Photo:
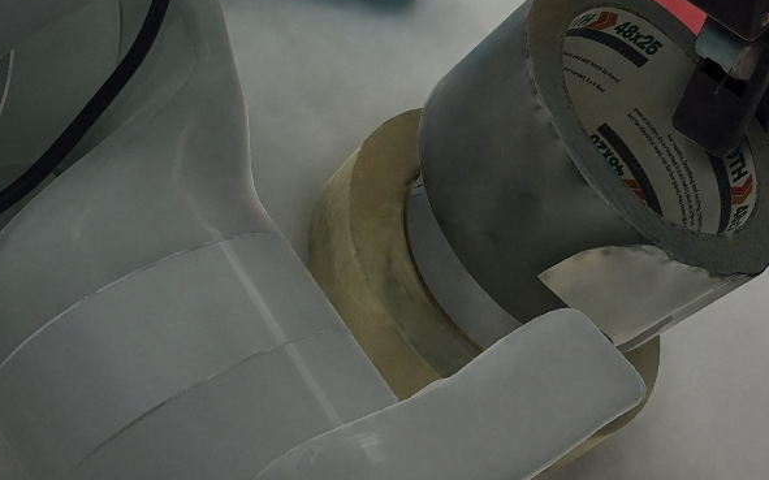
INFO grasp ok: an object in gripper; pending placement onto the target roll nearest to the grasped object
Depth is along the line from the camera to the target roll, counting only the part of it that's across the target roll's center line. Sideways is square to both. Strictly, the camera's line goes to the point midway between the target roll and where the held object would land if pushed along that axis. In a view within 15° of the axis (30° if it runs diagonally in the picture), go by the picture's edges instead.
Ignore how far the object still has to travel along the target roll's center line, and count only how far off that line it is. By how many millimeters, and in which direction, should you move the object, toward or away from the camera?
17.2 mm toward the camera

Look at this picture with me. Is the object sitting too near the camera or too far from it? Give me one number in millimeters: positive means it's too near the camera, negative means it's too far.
-17.2 mm

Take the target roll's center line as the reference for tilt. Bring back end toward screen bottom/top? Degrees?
Toward screen top, 4°

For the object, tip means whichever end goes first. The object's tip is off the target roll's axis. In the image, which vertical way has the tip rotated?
Up

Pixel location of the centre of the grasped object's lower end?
[548, 203]

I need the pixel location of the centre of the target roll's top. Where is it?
[514, 261]

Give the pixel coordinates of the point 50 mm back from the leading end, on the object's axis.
[661, 117]

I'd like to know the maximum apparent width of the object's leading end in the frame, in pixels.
333 px

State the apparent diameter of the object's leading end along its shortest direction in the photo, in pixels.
193 px

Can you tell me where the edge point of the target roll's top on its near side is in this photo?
[414, 352]

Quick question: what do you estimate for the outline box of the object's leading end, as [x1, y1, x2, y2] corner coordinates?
[417, 65, 669, 355]

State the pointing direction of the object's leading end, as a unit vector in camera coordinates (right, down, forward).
[-0.61, 0.51, 0.61]

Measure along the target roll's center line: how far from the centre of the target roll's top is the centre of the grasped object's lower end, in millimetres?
11.6 mm

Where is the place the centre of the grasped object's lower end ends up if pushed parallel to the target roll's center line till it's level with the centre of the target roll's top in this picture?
[526, 223]
